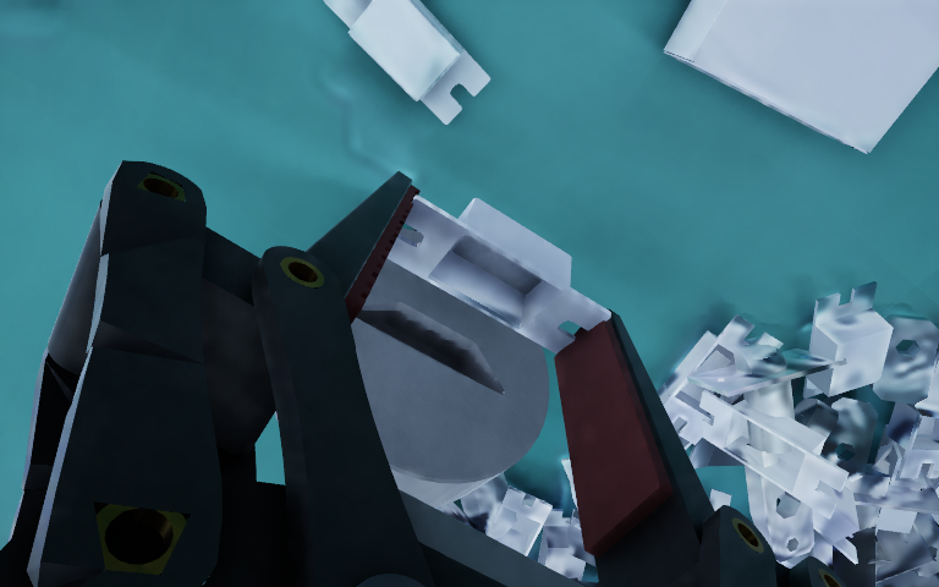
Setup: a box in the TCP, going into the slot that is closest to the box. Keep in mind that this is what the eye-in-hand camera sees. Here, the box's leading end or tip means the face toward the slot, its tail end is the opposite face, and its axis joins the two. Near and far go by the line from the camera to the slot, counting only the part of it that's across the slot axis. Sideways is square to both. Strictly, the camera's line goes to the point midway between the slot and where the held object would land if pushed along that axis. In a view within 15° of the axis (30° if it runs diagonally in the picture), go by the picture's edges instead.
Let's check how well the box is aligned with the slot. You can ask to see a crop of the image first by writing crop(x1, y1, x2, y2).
crop(240, 180, 590, 530)
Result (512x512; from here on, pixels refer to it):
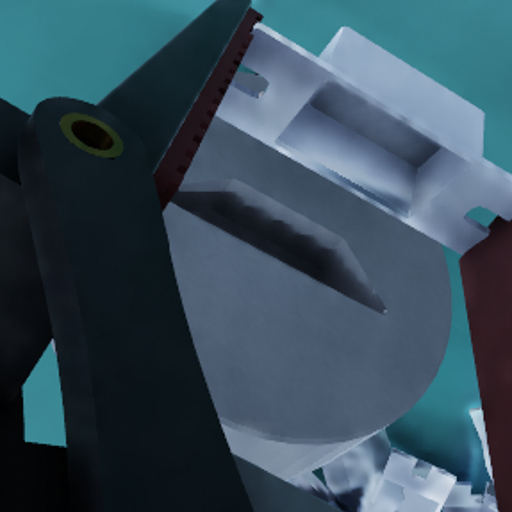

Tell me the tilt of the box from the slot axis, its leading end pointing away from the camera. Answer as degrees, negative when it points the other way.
1.1

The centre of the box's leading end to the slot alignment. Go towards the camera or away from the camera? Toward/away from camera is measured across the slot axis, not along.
Away

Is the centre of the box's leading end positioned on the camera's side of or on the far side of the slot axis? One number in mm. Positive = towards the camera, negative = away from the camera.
7

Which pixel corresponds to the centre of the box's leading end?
(345, 161)

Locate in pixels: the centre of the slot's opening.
(282, 232)

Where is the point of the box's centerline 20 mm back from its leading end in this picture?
(399, 103)

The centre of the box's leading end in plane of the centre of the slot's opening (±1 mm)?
No

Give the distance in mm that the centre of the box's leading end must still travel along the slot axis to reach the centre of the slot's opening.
36 mm

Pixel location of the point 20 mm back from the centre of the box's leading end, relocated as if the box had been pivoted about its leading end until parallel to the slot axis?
(399, 102)

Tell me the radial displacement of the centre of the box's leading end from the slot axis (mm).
7 mm
